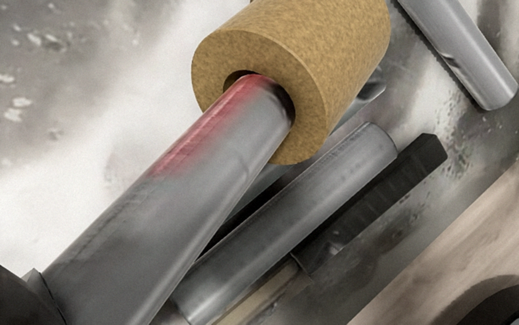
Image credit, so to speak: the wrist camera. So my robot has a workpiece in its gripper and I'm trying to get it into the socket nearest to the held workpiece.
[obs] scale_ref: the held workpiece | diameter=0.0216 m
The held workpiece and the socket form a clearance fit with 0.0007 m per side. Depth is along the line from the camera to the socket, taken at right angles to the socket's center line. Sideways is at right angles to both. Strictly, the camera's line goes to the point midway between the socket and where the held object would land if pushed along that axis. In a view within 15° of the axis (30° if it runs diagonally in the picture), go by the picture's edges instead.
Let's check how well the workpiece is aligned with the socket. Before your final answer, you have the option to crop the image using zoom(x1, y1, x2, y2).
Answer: zoom(80, 0, 400, 320)
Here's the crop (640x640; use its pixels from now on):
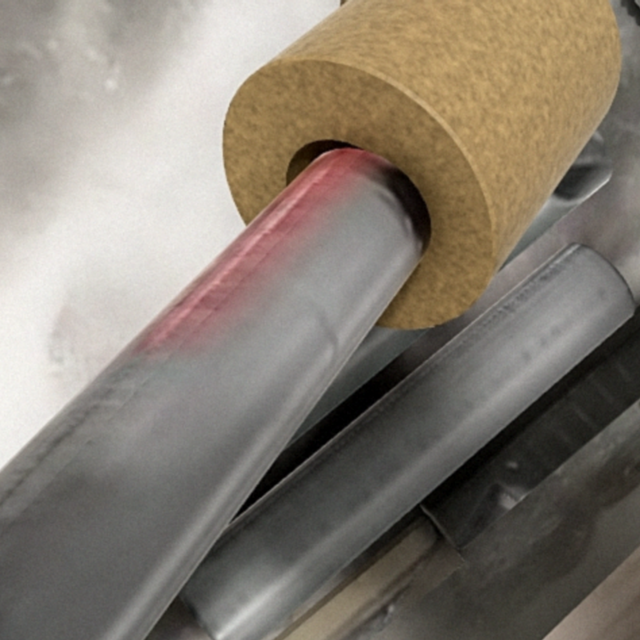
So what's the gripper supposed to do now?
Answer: Tilt the workpiece's tail end 4 deg farther from the camera, pivoting on its leading end. Move the workpiece 2.3 mm left and 3.2 mm farther from the camera. Then push it straight in.
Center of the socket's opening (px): (349, 207)
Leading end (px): (364, 214)
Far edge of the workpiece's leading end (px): (329, 250)
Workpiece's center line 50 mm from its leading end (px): (164, 446)
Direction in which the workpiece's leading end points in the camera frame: [0.45, -0.60, 0.66]
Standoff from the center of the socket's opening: 1.9 mm
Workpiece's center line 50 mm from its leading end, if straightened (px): (148, 449)
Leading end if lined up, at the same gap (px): (343, 214)
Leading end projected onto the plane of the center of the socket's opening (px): (370, 207)
